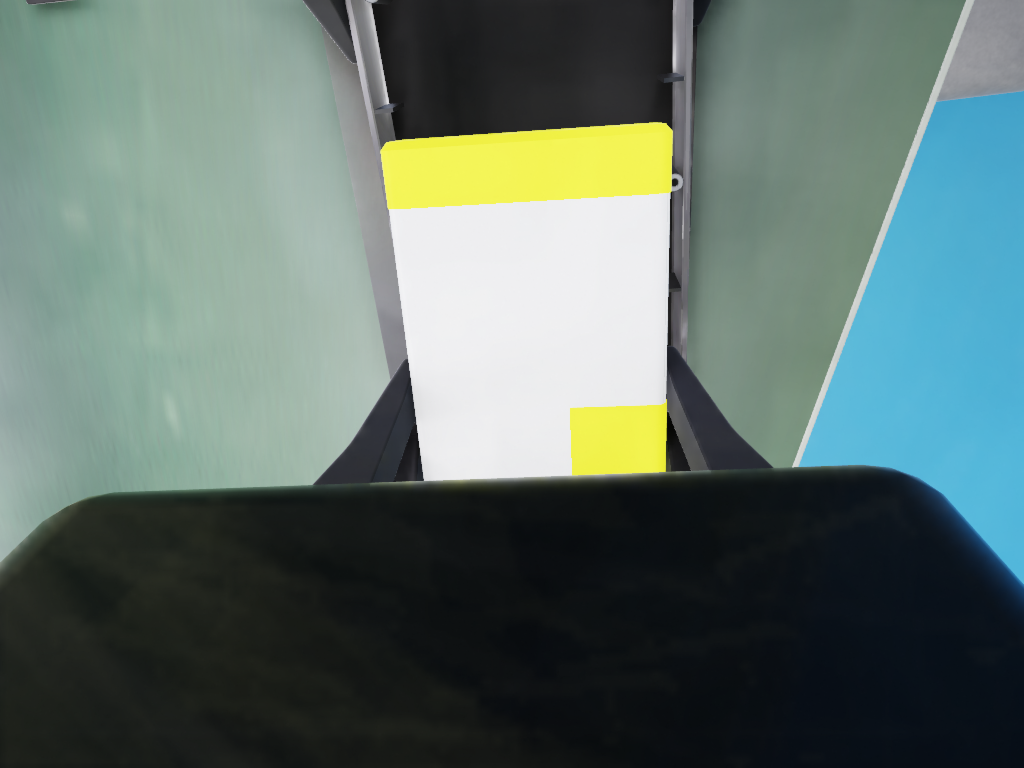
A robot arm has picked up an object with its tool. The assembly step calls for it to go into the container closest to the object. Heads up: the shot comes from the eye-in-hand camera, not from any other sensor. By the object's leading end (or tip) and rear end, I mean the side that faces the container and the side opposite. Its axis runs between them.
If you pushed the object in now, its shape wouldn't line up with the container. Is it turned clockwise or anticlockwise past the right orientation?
It's turned clockwise past it.
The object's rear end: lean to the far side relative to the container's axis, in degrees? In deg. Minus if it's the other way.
-6
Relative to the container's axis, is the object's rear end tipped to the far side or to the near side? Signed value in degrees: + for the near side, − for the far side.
6
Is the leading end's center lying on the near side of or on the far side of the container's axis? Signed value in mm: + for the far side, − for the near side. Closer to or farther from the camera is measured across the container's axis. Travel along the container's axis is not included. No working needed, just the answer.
6.3
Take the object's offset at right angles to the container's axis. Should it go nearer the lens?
Yes
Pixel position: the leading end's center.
(539, 362)
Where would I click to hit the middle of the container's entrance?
(543, 295)
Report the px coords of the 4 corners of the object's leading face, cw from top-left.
(400, 139), (659, 121), (653, 543), (448, 546)
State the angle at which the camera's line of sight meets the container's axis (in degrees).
21
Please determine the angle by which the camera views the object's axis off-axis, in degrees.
20
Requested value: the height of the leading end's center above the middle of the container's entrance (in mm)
29.0
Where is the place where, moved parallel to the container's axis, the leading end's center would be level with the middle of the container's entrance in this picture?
(543, 316)
